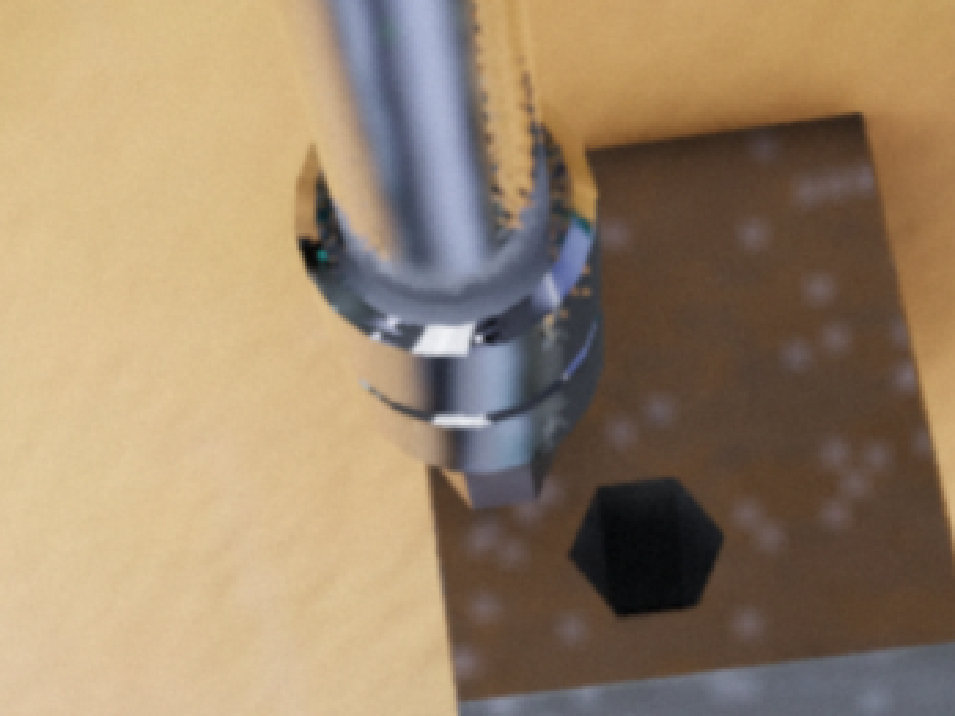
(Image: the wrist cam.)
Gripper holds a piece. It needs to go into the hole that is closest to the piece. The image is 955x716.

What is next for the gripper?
Swing the piece's rear end 12° away from the viewer, pivoting on its leading end. Move the piece 8 mm to the right and 1 mm away from the viewer. Then slide it straight in.
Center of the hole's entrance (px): (646, 545)
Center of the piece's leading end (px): (497, 454)
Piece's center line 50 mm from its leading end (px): (438, 181)
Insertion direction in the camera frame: [0.16, 0.54, 0.83]
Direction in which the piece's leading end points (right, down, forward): [0.15, 0.36, 0.92]
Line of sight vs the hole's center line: 23°
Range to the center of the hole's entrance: 22.4 cm
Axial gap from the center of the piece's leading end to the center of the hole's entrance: 16 mm
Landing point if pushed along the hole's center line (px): (515, 572)
